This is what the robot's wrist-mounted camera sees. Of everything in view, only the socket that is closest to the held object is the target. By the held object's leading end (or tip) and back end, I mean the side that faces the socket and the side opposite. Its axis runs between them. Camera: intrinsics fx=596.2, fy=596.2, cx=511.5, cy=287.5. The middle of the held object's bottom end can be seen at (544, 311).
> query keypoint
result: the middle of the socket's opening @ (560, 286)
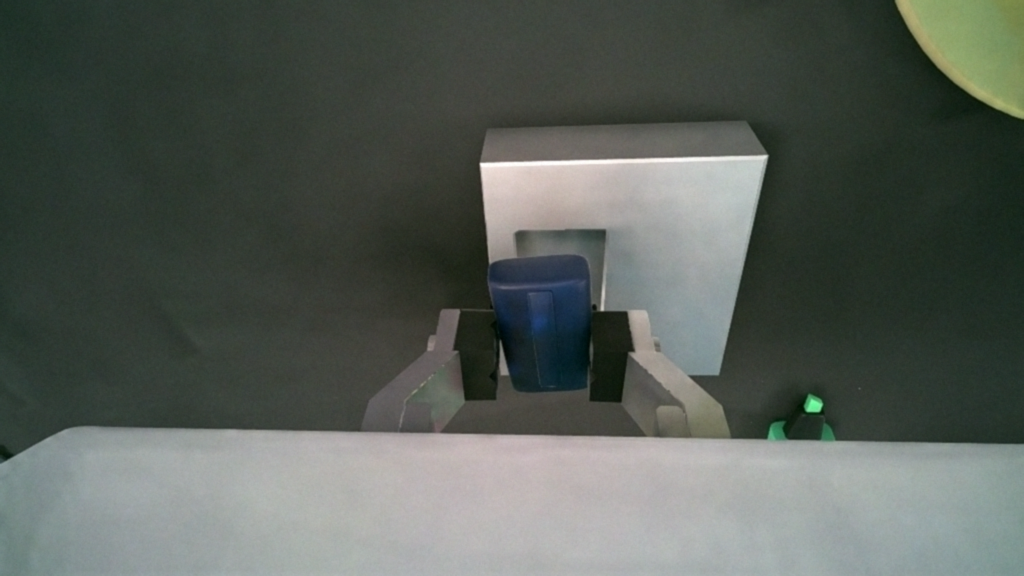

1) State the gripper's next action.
Turn the held object 4 degrees clockwise, as seen from its back end. Shift the held object 5 mm right and 4 mm farther from the camera. Then push it straight in.
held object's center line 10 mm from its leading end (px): (543, 336)
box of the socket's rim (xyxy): [512, 228, 609, 336]
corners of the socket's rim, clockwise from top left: (512, 230), (609, 228), (603, 336), (519, 336)
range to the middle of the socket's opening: 17.6 cm
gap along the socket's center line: 16 mm
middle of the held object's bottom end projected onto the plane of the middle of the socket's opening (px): (545, 275)
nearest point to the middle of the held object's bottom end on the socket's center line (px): (561, 323)
